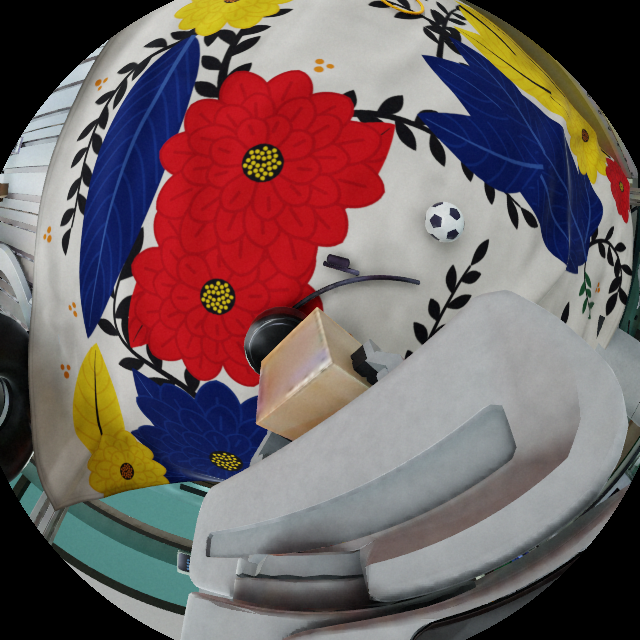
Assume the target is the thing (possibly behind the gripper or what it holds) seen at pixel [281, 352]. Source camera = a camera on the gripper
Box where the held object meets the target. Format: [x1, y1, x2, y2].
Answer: [160, 260, 420, 520]
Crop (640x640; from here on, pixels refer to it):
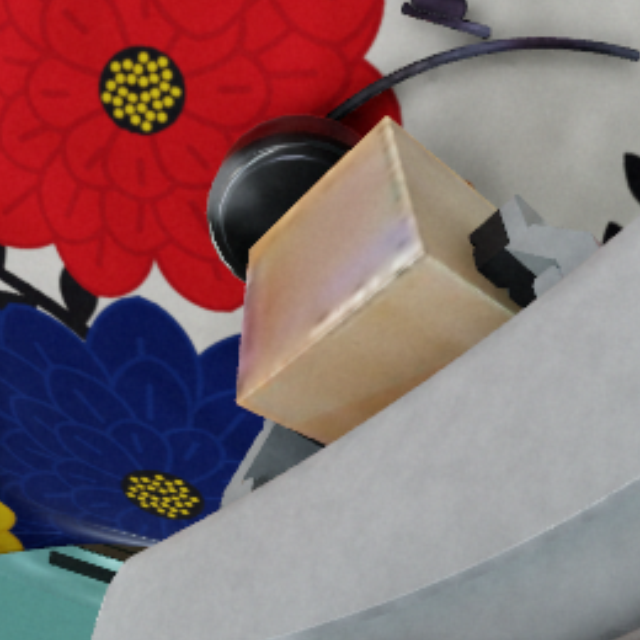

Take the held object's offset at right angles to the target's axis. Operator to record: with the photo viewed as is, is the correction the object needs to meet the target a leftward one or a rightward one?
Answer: Leftward

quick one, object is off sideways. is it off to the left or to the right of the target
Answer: to the right

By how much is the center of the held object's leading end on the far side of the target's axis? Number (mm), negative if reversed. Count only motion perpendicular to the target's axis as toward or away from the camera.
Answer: -1

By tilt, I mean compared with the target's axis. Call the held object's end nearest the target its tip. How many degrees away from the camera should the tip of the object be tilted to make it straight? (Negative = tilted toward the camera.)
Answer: 8°

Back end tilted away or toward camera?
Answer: away

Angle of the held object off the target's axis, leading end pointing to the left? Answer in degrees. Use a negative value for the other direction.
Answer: 2

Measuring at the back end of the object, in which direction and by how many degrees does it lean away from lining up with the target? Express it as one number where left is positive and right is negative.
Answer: -2°

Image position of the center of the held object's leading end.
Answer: (387, 239)

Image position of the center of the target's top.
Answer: (298, 227)

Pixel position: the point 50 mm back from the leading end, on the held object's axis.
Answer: (413, 367)

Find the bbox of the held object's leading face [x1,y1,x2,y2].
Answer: [249, 114, 520, 334]

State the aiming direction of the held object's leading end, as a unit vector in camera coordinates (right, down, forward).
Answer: [-0.13, -0.48, 0.87]

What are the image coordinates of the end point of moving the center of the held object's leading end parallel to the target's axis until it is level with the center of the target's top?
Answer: (384, 221)

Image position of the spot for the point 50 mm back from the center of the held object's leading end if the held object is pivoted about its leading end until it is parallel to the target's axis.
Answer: (406, 346)
